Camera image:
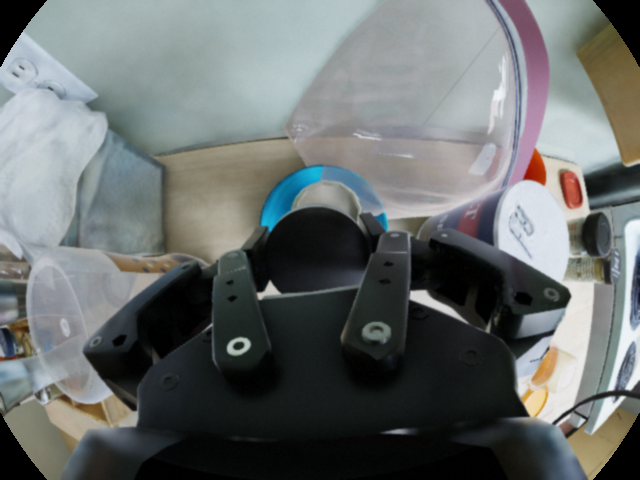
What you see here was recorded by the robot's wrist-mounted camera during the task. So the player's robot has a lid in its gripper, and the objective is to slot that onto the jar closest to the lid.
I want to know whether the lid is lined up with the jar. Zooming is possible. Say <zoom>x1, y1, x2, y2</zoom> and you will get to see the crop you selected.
<zoom>160, 130, 420, 390</zoom>
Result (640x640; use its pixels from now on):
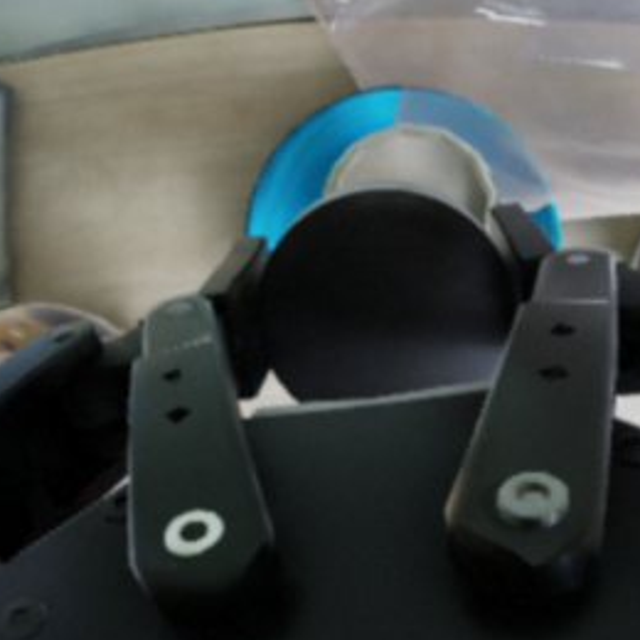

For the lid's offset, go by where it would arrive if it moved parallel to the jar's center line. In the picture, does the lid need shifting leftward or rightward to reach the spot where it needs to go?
It needs shifting rightward.

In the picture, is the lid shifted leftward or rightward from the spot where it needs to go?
It's shifted leftward.

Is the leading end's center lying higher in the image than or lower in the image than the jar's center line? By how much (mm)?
26.0 mm lower

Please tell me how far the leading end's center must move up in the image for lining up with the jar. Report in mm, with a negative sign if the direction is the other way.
26.0

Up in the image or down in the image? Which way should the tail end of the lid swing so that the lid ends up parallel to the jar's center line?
up
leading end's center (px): x=386, y=301
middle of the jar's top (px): x=413, y=203
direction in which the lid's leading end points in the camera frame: [0.00, -0.26, 0.97]
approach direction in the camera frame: [-0.01, 0.08, 1.00]
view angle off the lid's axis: 18 degrees

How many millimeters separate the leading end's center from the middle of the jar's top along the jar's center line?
Can't tell exactly when looking along the axis: roughly 22 to 39 mm. A look from the side would help.
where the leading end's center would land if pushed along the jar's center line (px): x=386, y=304
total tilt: 20 degrees
